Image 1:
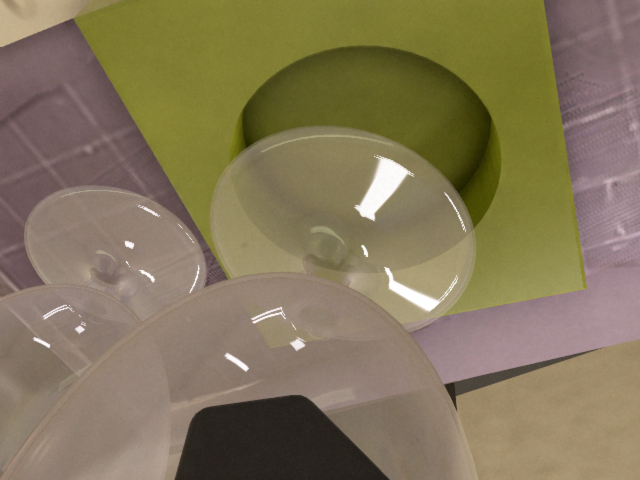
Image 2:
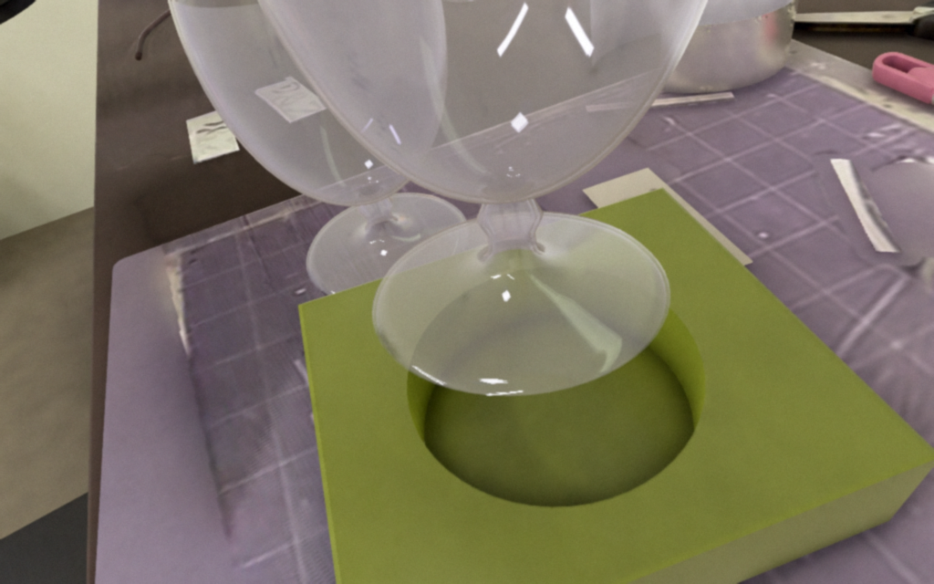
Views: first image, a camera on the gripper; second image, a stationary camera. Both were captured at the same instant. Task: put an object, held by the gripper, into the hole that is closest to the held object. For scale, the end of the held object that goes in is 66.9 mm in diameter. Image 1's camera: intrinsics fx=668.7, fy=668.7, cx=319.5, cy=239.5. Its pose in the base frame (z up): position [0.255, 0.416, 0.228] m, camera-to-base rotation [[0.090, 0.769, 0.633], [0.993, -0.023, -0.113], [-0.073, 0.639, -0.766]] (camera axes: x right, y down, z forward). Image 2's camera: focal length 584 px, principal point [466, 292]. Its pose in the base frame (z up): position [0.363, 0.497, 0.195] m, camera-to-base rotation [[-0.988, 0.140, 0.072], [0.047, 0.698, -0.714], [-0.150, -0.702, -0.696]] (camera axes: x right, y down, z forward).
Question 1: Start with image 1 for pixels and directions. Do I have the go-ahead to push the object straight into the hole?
Not yet. Swing the object's tail end 8° right, pivoting on its leading end. Move the object 5.2 mm right and 6.2 mm to the near side. Then push it straight in.
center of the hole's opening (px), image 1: [363, 174]
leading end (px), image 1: [338, 243]
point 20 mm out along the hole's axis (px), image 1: [361, 219]
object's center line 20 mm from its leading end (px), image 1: [322, 297]
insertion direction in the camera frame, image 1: [0.07, -0.64, 0.77]
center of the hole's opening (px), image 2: [549, 366]
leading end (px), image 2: [516, 289]
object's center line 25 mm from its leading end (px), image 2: [507, 192]
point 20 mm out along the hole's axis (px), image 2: [544, 311]
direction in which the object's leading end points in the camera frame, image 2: [0.12, 0.79, 0.60]
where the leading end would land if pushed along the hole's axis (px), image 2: [524, 350]
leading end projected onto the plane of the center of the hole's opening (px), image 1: [342, 191]
